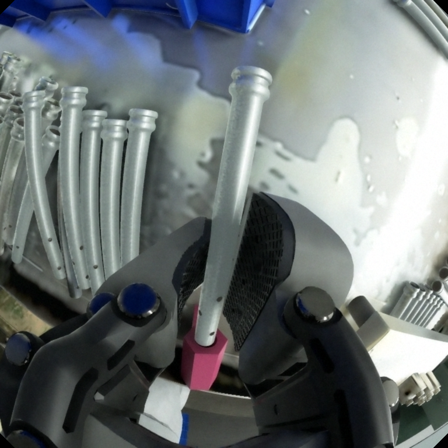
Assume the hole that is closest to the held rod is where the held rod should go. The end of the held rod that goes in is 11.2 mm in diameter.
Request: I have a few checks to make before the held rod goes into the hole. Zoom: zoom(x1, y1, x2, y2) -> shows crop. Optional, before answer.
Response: zoom(160, 260, 260, 360)
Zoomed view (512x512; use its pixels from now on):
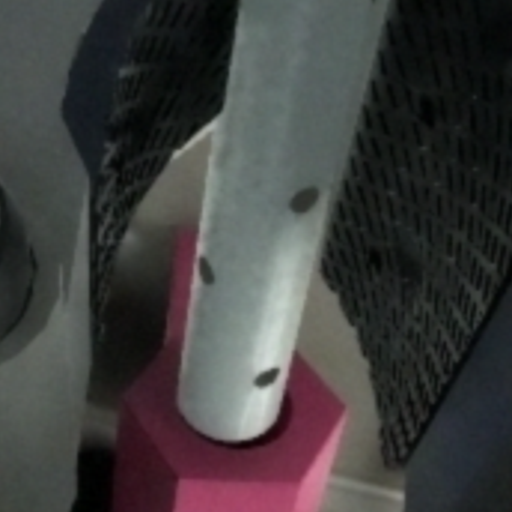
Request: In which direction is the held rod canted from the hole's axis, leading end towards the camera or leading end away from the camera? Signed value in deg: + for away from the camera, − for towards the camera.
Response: 0.1
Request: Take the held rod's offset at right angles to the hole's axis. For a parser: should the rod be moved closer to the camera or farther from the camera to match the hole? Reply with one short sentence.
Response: It should be moved farther from the camera.
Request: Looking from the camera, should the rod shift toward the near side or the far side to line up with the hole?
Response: Far side
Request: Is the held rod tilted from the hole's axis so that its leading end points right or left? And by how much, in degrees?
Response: 0.1 deg left
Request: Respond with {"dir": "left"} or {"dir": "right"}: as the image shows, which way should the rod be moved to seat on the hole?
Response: {"dir": "right"}
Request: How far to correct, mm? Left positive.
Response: -1 mm
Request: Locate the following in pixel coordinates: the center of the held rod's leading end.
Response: (228, 403)
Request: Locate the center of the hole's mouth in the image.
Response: (235, 403)
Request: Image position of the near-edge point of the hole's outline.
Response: (227, 448)
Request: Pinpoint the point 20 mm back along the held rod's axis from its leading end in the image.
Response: (250, 280)
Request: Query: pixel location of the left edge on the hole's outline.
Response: (177, 392)
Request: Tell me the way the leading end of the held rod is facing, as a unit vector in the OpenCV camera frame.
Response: [-0.17, 0.93, 0.34]
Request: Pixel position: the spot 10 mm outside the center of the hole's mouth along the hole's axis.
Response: (246, 347)
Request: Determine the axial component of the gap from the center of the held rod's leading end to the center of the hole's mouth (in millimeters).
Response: 2
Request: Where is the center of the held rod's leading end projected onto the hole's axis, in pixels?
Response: (237, 391)
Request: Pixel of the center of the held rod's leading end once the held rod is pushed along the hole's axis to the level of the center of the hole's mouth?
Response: (225, 416)
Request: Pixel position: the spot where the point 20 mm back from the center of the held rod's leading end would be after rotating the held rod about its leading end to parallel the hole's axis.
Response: (250, 280)
